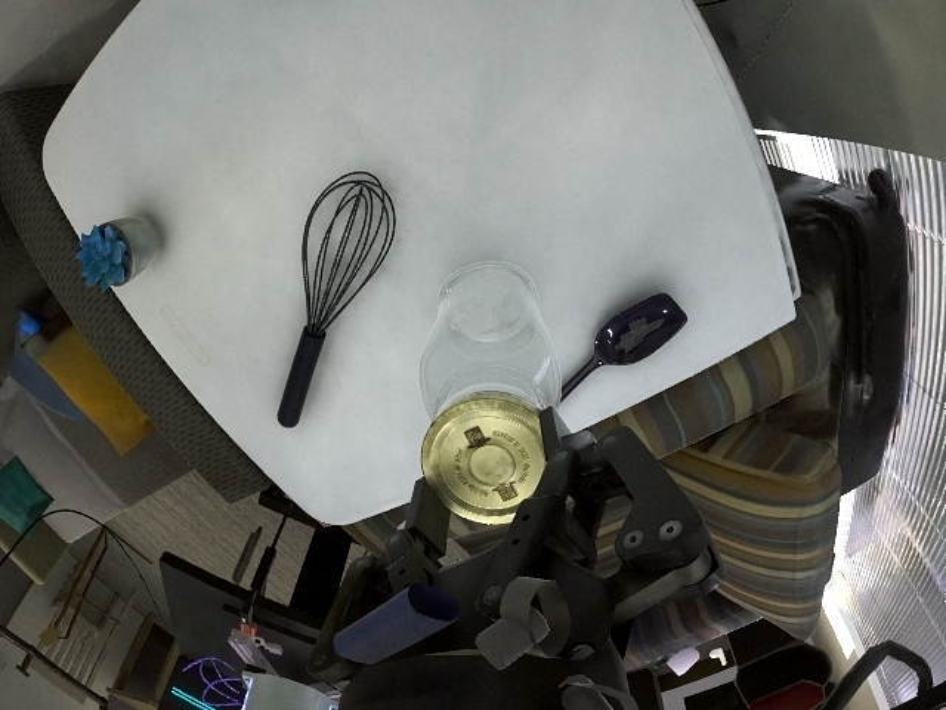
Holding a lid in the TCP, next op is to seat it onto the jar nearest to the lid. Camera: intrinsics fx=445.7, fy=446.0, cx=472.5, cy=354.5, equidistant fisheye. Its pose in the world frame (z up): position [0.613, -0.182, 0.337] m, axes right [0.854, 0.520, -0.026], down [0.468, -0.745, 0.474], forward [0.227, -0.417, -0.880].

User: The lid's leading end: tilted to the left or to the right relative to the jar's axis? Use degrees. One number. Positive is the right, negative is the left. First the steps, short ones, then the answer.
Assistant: Leading end at (493, 455)
10 mm back along its center line: (490, 465)
If it were straight, that would be at (493, 470)
The difference has a component of 2.6 px to the left
At about 2.2 px/mm, that's 2.6 / 2.2 = 1.2 mm
Its back end leans asin(1.2 / 10) = 7° that way, so its leading end points to the right
=> 7

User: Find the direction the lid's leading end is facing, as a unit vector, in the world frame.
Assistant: [0.24, -0.15, -0.96]

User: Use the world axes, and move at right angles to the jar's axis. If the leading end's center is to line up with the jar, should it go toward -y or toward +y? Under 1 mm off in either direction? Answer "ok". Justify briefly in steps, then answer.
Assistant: Move to the right ≈ -0.6 mm, along [0.83, 0.55, 0.00]
Move further from the camera ≈ -0.1 mm, along [0.55, -0.83, 0.00]
y: -0.6 × 0.55 + -0.1 × -0.83 = -0.2 mm
=> ok

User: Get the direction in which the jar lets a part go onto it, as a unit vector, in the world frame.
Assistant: [0.00, 0.00, -1.00]

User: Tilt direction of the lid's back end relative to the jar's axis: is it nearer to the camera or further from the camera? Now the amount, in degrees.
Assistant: Nearer, 15 deg

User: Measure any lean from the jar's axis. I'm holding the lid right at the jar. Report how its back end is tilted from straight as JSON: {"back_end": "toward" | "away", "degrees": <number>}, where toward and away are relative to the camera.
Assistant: {"back_end": "toward", "degrees": 15}

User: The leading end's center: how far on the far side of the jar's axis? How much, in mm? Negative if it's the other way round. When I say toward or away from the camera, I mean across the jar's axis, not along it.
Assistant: 0.1
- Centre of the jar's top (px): (491, 431)
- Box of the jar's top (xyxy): [433, 382, 549, 473]
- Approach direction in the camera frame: [0.03, -0.47, 0.88]
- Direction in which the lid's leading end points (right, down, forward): [0.15, -0.22, 0.96]
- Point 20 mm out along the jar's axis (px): (491, 457)
